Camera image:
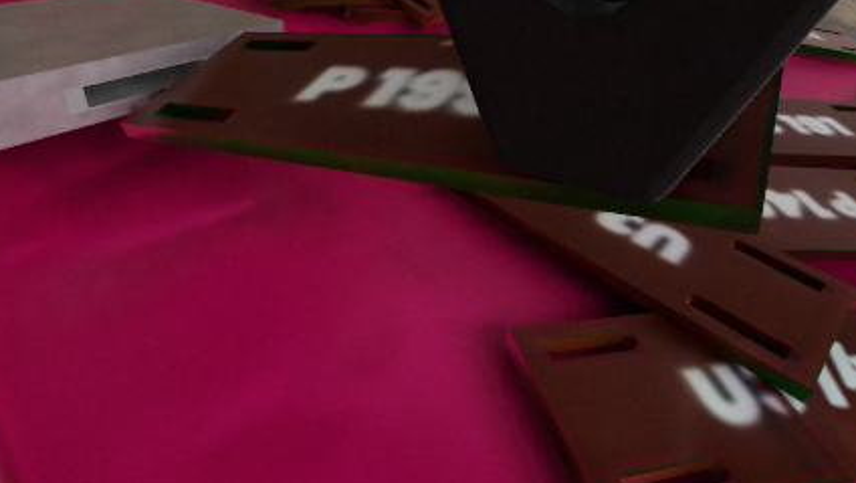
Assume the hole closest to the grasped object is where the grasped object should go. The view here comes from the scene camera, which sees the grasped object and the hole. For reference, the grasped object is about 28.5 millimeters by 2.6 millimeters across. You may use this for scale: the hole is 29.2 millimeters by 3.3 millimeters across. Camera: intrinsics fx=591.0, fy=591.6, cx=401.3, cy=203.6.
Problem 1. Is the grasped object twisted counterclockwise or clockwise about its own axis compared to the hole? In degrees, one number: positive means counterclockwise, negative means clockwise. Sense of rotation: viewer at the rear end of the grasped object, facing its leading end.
15

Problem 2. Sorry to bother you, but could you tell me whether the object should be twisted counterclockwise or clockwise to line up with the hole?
Clockwise

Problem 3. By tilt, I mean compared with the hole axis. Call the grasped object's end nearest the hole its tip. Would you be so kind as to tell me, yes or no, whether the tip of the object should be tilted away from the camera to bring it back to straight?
Yes

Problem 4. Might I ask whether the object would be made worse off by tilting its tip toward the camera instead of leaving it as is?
Yes

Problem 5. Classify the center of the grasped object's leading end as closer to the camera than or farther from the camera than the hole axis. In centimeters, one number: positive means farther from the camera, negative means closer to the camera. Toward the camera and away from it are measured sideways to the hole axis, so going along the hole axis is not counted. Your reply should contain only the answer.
0.03

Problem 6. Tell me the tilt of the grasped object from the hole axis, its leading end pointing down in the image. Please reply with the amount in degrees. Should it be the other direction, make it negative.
11

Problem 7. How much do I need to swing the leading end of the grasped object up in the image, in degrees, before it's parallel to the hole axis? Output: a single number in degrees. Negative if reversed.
11

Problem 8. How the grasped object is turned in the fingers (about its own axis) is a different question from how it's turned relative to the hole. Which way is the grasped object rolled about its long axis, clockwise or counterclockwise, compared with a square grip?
Counterclockwise
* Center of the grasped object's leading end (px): [191, 80]
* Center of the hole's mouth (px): [175, 75]
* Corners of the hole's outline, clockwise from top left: [82, 86], [248, 48], [250, 66], [88, 108]
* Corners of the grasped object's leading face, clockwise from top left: [119, 122], [244, 31], [249, 45], [128, 137]
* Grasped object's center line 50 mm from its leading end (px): [479, 101]
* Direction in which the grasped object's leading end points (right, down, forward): [-0.86, -0.15, 0.49]
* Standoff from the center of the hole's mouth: 0.40 cm
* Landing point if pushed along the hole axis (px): [177, 75]
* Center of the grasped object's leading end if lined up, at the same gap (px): [189, 80]
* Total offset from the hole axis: 0.04 cm
